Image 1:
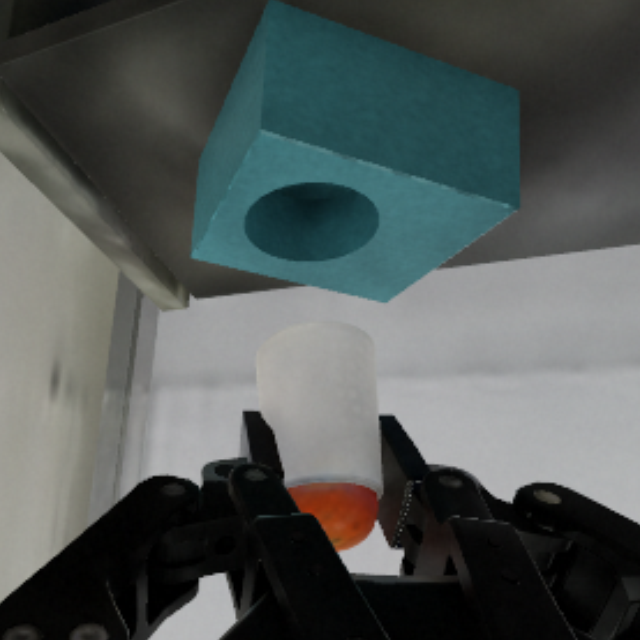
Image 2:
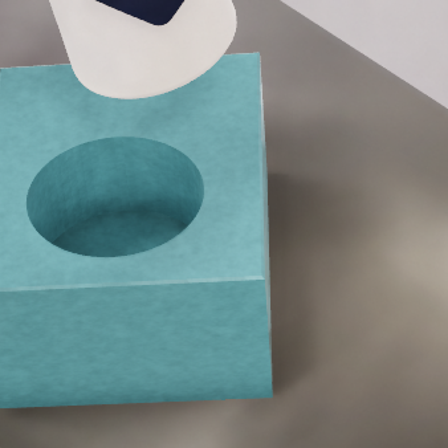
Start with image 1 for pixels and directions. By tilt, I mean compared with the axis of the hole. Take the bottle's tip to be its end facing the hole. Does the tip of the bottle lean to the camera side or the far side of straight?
It leans to the far side, by 11°.
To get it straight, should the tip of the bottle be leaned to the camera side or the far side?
Lean it 11° to the camera side.
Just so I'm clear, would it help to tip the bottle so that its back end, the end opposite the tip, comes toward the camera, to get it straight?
No
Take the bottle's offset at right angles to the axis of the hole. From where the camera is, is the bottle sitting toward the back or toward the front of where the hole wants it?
back
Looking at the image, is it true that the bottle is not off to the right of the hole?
No
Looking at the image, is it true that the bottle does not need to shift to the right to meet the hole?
Yes
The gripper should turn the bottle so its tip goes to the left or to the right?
So the tip goes to the right.
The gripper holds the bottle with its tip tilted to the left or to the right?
The tip is tilted to the left.
